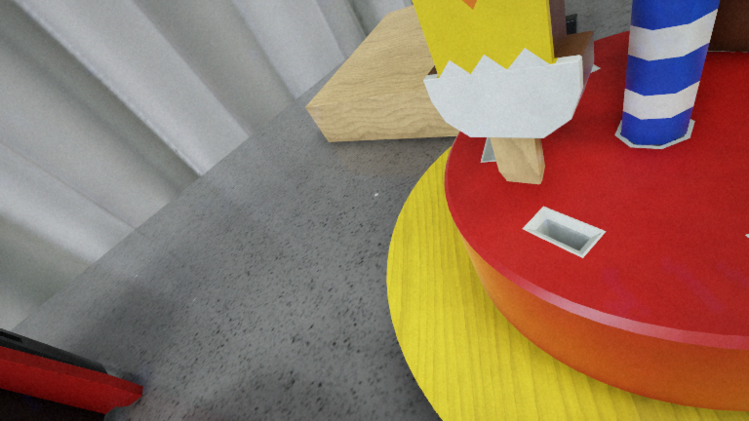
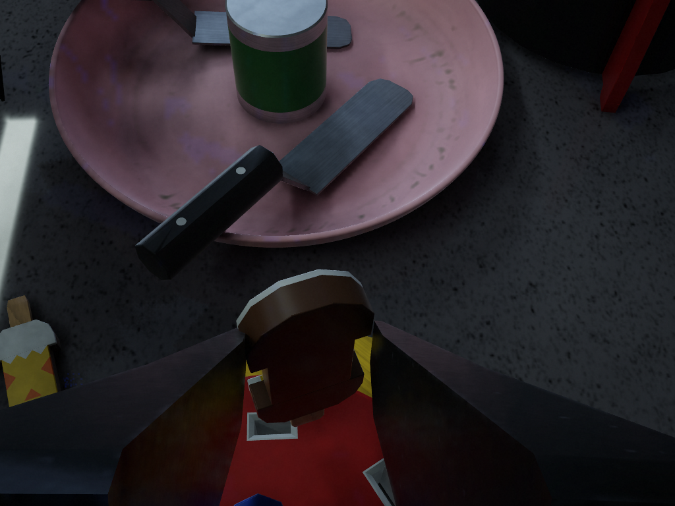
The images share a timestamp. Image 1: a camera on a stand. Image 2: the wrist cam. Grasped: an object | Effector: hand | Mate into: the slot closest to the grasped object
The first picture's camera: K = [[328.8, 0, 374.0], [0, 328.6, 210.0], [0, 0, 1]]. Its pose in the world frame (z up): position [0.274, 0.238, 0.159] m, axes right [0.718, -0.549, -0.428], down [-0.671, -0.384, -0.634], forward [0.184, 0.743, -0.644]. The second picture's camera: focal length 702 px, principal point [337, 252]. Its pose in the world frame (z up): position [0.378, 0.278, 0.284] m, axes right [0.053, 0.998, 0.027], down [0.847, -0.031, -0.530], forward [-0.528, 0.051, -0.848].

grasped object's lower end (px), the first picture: [523, 181]
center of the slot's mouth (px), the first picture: [561, 230]
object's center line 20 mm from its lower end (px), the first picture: [507, 107]
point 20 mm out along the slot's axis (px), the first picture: [554, 164]
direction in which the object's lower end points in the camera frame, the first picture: [0.44, 0.63, 0.64]
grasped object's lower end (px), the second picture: [306, 420]
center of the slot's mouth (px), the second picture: [272, 425]
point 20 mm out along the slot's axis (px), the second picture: [268, 400]
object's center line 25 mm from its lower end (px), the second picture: [306, 385]
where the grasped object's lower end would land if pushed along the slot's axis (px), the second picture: [306, 431]
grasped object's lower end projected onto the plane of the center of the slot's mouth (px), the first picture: [529, 207]
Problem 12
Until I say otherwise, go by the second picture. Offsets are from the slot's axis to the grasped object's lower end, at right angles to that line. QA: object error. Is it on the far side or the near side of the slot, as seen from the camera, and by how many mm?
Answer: Near side, 2.9 mm
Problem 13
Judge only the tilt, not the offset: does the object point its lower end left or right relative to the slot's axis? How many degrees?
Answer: 1° left
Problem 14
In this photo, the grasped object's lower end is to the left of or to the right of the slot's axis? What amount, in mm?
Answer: 9.4 mm right
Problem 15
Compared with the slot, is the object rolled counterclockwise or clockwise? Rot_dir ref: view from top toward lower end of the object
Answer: counterclockwise
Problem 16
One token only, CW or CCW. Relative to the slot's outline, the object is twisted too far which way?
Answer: CCW
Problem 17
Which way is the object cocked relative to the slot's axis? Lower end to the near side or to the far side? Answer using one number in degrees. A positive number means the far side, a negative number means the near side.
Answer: -1
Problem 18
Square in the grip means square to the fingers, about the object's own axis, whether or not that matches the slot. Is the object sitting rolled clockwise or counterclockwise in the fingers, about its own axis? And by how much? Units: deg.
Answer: 20° counterclockwise
